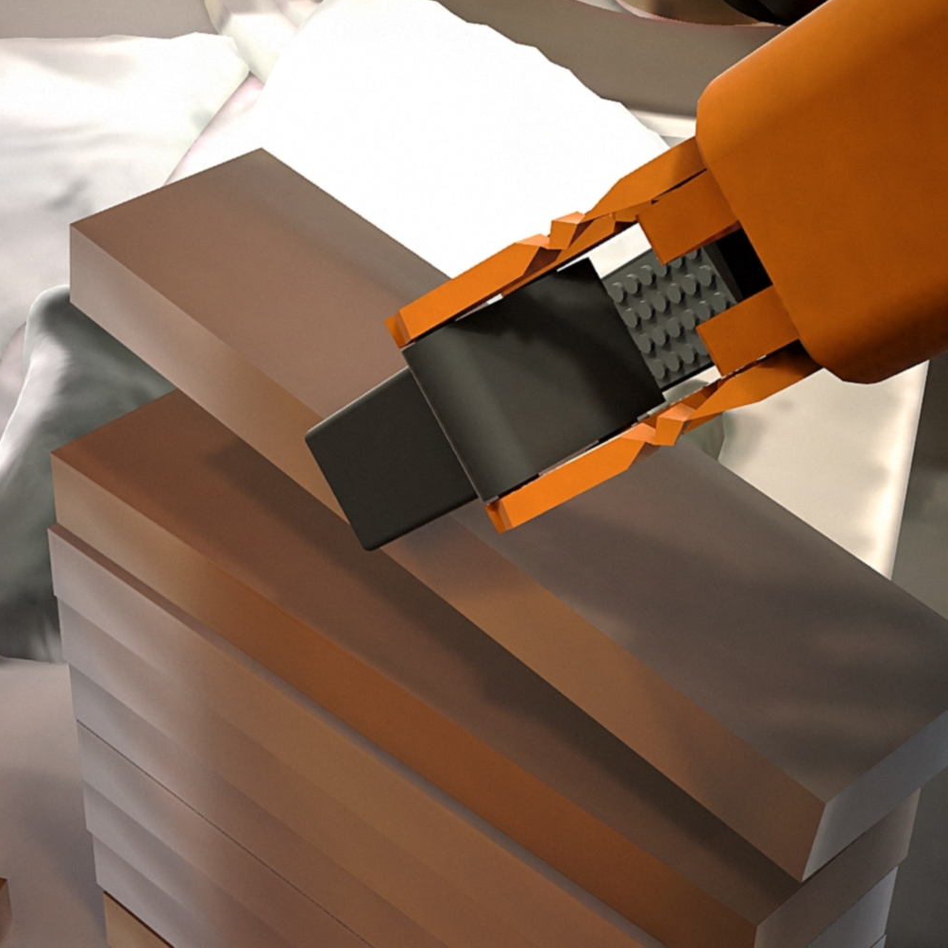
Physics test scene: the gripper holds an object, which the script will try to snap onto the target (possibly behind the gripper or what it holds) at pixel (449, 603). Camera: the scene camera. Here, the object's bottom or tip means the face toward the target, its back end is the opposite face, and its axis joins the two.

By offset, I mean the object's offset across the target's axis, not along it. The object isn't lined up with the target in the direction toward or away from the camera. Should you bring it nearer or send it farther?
Farther
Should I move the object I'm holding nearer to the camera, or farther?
I should move it farther.
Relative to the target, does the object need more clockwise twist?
No.
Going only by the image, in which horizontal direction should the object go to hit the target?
Leftward
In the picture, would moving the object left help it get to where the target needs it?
Yes
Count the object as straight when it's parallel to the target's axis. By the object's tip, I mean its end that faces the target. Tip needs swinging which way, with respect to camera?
Toward the camera.
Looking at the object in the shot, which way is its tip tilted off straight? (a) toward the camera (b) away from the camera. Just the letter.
b
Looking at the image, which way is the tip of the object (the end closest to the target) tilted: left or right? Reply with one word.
left
